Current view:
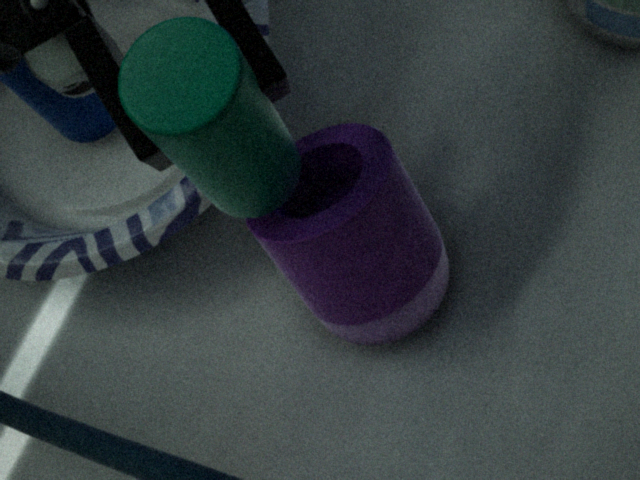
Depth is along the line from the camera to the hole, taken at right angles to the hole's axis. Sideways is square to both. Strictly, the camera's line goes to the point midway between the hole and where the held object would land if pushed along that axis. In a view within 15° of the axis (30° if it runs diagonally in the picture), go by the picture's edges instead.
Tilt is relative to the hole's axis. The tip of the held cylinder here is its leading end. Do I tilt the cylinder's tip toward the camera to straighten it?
Yes.
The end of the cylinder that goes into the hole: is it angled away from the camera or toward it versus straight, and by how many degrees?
Away from the camera, 33°
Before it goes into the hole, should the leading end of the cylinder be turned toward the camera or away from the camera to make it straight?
toward
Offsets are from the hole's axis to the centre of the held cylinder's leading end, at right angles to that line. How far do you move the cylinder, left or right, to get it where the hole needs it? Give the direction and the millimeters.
13.2 mm right
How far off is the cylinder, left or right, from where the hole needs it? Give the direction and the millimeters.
13.2 mm left
